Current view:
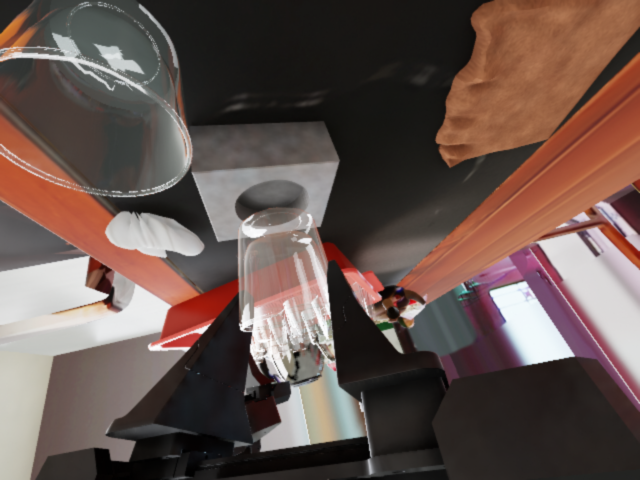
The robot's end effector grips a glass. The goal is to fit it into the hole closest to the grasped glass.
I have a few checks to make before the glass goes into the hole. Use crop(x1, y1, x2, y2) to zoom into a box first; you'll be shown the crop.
crop(140, 90, 380, 330)
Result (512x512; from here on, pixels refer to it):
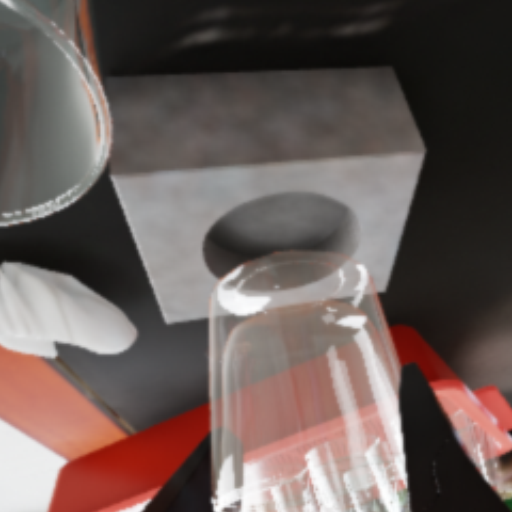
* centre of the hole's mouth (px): (284, 247)
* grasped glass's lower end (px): (289, 286)
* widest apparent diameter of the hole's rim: 161 px
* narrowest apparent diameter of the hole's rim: 96 px
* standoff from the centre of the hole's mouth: 0.021 m
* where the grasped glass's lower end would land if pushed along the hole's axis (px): (277, 231)
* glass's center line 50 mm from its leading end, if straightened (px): (326, 451)
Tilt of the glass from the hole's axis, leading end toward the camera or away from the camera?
toward
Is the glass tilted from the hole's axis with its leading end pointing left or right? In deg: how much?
right, 2 degrees
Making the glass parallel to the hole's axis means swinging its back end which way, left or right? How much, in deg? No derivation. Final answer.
right, 2 degrees
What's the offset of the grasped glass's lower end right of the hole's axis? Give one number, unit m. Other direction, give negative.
-0.001
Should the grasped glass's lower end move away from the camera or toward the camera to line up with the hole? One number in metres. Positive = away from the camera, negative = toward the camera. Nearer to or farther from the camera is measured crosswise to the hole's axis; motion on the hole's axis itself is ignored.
0.009
